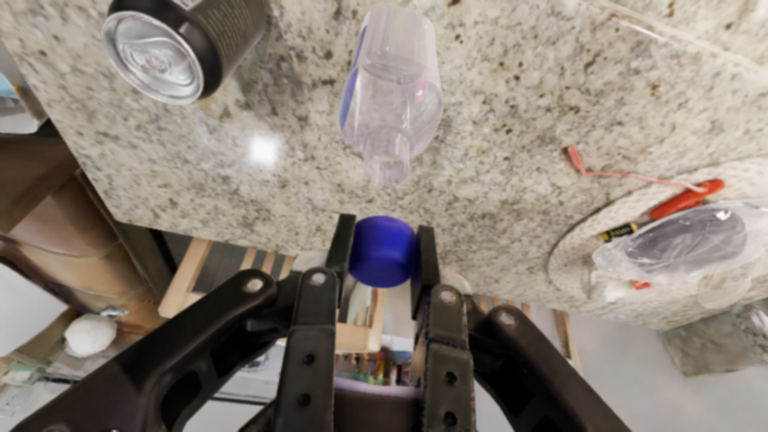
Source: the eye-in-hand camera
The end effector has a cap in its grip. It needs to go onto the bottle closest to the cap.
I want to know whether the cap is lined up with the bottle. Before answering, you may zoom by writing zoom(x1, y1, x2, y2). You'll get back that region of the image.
zoom(280, 100, 500, 320)
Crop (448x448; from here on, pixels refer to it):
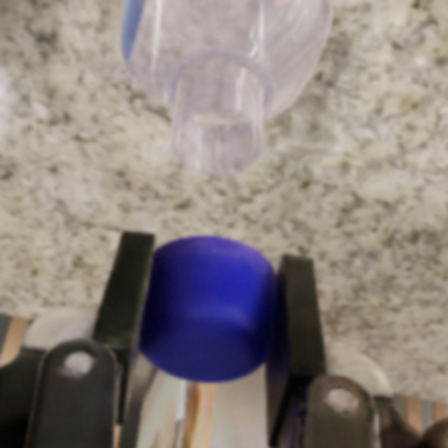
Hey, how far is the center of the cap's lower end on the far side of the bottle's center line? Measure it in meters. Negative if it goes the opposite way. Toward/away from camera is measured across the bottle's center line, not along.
0.0030
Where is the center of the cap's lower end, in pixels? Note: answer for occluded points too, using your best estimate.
[210, 278]
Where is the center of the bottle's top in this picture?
[215, 143]
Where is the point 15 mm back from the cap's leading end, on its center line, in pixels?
[204, 334]
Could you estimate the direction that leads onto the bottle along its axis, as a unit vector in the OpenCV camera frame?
[0.06, -0.76, 0.65]
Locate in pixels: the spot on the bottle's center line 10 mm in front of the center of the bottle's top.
[213, 168]
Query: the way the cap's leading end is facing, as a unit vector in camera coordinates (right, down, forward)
[0.08, -0.75, 0.65]
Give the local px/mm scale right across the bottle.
3.7
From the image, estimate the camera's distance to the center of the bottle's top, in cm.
17.0 cm
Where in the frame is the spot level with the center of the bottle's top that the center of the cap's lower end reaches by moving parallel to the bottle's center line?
[219, 152]
